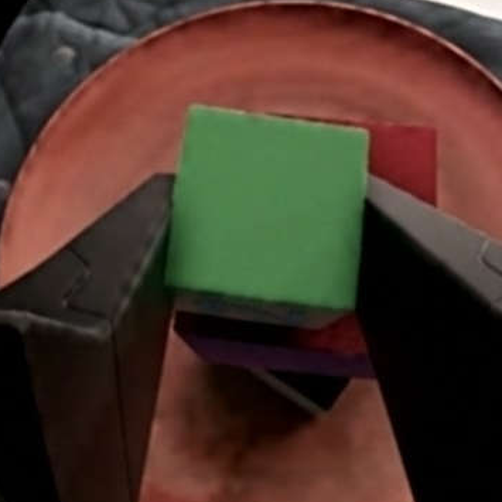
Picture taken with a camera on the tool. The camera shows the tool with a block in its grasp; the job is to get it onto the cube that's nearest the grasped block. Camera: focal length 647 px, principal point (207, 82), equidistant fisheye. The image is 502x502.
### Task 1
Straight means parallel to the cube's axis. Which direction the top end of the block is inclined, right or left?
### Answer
It is inclined to the right.
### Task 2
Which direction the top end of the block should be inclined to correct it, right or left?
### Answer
It should be inclined to the left.
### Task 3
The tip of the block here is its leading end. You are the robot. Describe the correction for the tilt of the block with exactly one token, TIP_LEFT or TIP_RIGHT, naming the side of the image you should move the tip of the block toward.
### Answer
TIP_RIGHT
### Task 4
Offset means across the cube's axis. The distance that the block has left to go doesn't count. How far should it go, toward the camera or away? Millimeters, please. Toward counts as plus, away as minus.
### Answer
-6.0 mm
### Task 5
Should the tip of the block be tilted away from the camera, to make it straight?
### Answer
No
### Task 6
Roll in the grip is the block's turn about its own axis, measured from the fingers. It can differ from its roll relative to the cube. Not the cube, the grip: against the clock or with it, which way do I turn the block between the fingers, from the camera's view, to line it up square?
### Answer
against
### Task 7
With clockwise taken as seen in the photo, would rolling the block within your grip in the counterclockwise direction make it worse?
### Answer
No
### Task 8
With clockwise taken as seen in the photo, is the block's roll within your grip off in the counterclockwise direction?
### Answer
No
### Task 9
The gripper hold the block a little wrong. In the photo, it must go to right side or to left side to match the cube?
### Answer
Right side
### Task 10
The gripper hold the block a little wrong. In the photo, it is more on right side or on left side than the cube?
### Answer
Left side
